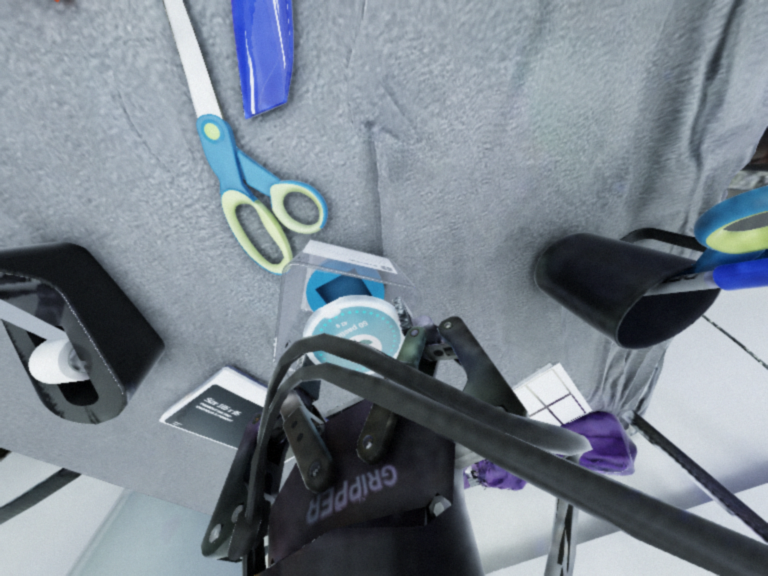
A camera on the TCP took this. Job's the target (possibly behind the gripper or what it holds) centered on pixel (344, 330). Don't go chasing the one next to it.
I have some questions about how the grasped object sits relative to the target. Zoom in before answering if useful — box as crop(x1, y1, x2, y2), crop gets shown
crop(250, 180, 510, 440)
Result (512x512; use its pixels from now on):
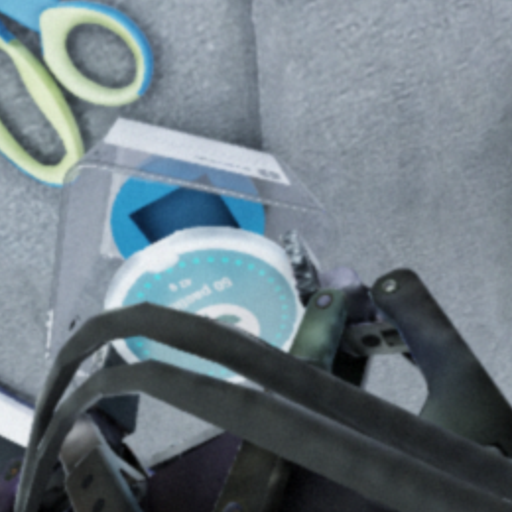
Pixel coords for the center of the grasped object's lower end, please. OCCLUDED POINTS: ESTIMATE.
(210, 311)
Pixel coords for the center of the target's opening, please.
(185, 297)
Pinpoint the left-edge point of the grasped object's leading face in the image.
(105, 316)
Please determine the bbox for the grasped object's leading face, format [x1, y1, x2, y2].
[104, 226, 308, 380]
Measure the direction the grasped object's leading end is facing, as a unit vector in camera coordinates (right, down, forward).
[-0.14, -0.49, 0.86]
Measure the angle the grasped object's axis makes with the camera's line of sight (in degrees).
42
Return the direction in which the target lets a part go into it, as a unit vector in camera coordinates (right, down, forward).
[-0.14, -0.49, 0.86]
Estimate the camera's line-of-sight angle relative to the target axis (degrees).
40
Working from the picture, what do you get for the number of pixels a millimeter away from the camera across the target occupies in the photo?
2.0
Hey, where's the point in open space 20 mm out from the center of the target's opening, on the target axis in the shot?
(184, 333)
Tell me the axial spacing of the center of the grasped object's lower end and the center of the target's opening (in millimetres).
8
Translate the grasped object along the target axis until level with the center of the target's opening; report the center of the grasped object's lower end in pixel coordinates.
(209, 298)
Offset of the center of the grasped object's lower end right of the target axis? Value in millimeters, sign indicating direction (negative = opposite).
9
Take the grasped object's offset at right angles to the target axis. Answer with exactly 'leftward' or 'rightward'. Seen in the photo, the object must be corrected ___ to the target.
leftward
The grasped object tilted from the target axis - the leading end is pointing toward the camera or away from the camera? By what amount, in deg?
0 deg
